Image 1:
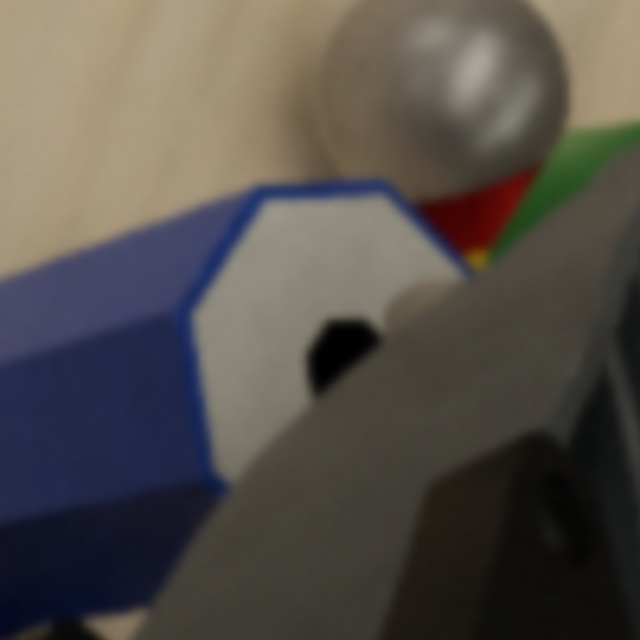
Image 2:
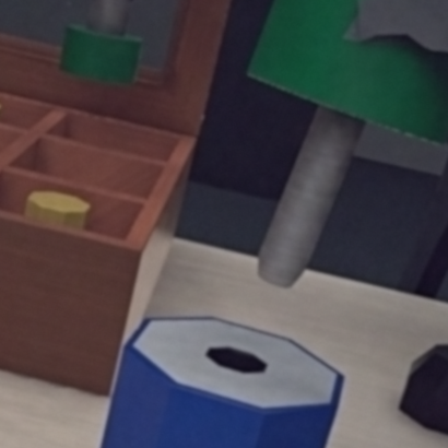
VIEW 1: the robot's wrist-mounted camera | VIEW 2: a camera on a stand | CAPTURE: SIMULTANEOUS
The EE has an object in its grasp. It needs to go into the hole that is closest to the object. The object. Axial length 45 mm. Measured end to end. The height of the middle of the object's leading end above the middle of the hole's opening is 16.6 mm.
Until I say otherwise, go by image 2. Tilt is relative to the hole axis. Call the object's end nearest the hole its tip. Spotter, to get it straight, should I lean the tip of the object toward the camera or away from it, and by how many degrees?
Away from the camera, 6°

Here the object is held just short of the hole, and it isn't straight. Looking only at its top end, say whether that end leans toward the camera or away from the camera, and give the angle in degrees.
Away from the camera, 6°

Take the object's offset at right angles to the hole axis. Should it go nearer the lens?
No

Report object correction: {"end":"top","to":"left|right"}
{"end":"top","to":"left"}

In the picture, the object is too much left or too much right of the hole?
Too much right
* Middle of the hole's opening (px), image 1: (354,375)
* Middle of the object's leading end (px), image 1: (407,324)
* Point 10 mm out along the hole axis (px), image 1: (421,358)
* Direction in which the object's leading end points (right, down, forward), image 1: [-0.67, 0.07, 0.74]
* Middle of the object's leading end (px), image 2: (273,281)
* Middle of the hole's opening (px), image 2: (236,359)
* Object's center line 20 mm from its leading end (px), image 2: (323,160)
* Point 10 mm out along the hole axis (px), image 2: (251,304)
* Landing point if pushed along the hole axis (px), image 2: (247,377)
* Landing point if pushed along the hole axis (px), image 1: (294,354)

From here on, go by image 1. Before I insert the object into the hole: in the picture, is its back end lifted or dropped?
Dropped

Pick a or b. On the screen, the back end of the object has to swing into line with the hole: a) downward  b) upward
b
